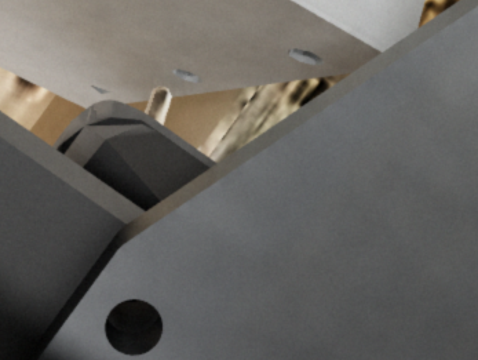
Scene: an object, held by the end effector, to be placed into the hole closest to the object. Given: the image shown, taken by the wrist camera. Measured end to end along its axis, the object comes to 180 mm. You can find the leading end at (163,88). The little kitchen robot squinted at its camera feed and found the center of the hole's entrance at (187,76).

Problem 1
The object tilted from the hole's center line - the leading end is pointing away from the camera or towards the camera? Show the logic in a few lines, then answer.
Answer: If it were straight, the object would be seen about 75° from end-on
It's seen about 69° from end-on
Its rear end leans 75 - 69 = 6° towards the camera, so its leading end points away from the camera
So: Away

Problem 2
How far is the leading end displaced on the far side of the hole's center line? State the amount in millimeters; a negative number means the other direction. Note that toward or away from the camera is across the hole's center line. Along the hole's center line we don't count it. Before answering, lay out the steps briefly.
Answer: Leading end at (163,88), hole at (187,76)
Gap along the axis ≈ 1.0 mm
Pushed straight in, it lands at (165,83)
Its miss has a component of 14.0 px away from the camera
Scale that way ≈ 1.63 px/mm
Offset = 14.0 / 1.63 = 8.6 mm
So: 8.6
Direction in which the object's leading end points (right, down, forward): [0.29, -0.85, 0.44]
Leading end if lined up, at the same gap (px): (185,81)
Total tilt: 6 degrees
